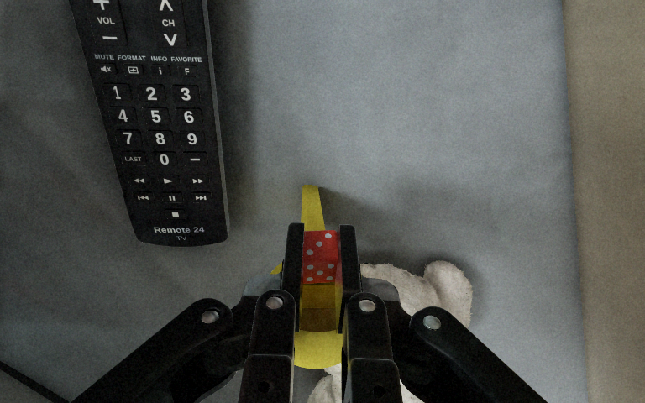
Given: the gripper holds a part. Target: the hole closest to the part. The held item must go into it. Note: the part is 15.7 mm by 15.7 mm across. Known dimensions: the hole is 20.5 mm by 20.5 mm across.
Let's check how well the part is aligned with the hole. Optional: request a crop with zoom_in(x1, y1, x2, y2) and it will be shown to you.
zoom_in(270, 230, 370, 330)
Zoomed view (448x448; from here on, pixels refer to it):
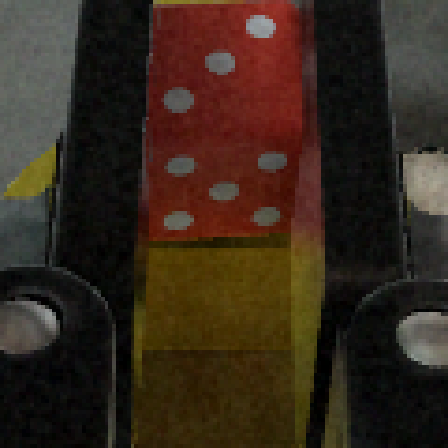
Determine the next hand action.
Tilt the part's back end 8° away from the camera, pivoting on its leading end. Roll it 2° clockwise, as seen from its back end. Move the part 2.3 mm towards the camera. Then guide it straight in.
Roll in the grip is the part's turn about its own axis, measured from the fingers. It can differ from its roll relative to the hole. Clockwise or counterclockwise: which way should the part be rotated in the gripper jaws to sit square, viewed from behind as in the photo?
Clockwise
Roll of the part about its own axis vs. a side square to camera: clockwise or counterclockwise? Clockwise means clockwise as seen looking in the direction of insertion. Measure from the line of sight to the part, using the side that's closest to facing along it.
counterclockwise
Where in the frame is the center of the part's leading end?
[213, 173]
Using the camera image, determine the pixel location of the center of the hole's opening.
[209, 262]
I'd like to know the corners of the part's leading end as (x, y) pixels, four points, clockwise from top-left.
[124, 109], [287, 103], [306, 239], [133, 248]
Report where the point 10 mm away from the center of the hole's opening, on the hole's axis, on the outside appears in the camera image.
[214, 187]
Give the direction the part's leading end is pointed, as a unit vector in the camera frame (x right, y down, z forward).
[-0.05, 0.72, 0.69]
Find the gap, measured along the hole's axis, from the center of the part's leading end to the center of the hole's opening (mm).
9.4 mm
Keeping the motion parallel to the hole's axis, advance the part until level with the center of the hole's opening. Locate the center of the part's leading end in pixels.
[209, 243]
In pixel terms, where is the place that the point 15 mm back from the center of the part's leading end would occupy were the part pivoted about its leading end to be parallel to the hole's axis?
[220, 50]
